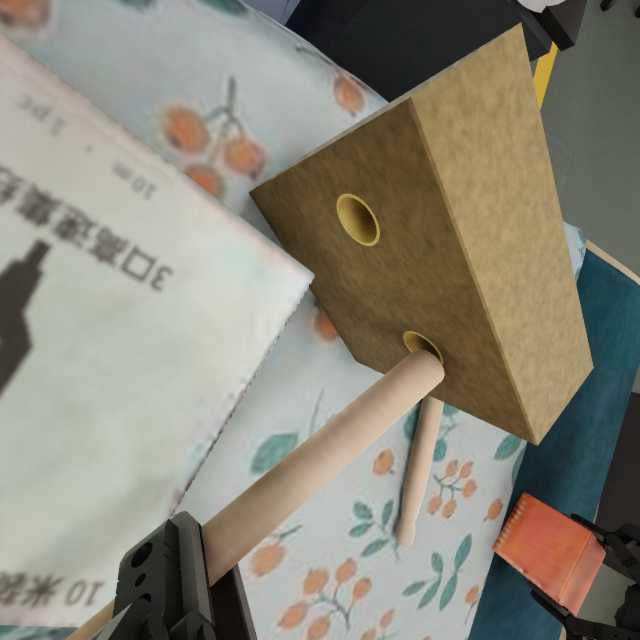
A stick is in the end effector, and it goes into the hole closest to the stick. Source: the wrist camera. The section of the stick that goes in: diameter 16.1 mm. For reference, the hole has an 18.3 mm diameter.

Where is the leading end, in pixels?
(433, 360)
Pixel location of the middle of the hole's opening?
(422, 349)
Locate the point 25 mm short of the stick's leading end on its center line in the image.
(390, 397)
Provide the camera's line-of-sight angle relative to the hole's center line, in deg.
64
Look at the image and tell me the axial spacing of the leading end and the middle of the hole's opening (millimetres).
2
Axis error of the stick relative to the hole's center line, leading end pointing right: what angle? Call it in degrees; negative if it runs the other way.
6
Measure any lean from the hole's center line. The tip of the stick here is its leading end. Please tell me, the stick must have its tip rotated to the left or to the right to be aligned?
To the left.
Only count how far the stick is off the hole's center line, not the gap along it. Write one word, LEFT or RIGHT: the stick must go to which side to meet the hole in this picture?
LEFT
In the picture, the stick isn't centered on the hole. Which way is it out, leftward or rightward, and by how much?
Rightward, 6 mm
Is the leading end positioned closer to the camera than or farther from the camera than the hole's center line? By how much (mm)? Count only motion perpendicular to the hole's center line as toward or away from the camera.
4 mm closer
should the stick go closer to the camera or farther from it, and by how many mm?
farther from the camera, 4 mm
